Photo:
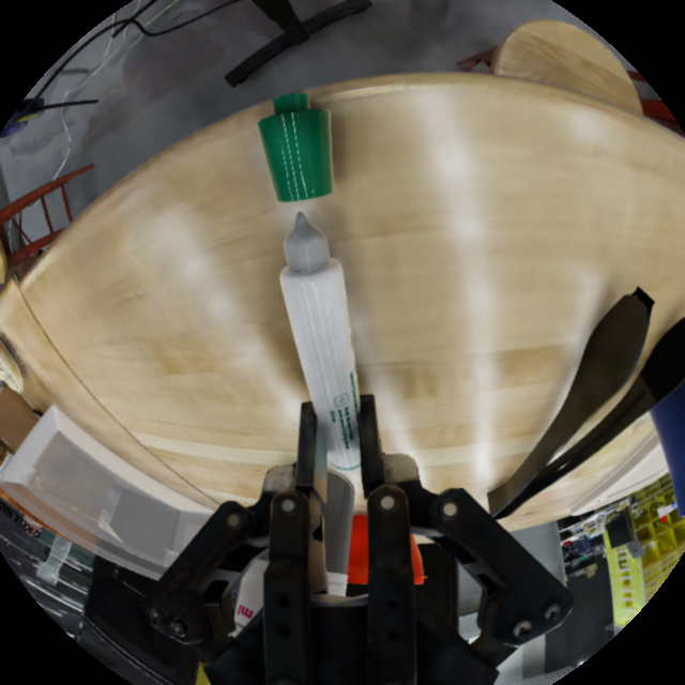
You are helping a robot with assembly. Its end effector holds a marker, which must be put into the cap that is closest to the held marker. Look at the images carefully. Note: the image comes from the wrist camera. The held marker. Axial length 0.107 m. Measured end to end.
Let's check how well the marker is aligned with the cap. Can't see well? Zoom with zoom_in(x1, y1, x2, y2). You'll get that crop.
zoom_in(190, 170, 390, 370)
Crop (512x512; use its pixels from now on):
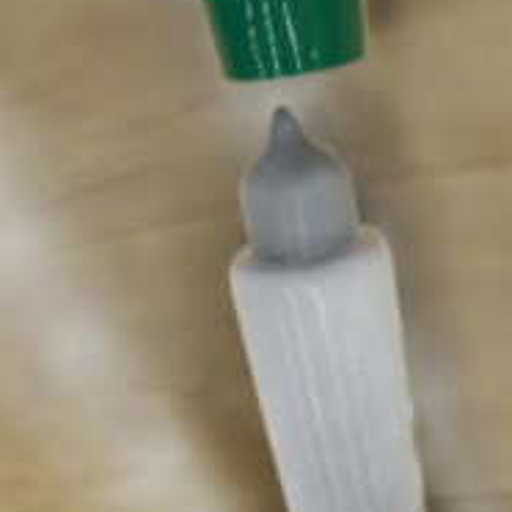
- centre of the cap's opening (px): (294, 64)
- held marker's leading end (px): (280, 107)
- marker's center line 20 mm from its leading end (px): (313, 285)
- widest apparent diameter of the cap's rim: 135 px
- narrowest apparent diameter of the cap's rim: 19 px
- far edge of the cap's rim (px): (292, 56)
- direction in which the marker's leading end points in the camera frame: [-0.13, -0.83, -0.54]
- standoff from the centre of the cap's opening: 4 mm
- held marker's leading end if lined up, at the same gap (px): (300, 99)
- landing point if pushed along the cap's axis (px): (274, 71)

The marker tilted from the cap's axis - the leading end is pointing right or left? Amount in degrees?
0°

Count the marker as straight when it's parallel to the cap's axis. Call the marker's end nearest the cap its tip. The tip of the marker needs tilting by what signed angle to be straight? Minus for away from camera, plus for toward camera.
+7°

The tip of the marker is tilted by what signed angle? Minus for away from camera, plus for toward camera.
-7°

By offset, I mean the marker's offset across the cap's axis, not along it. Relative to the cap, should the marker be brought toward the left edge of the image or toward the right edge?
It should be brought toward the right edge.

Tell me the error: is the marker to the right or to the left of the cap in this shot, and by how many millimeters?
To the left, 2 millimeters
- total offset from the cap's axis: 3 mm
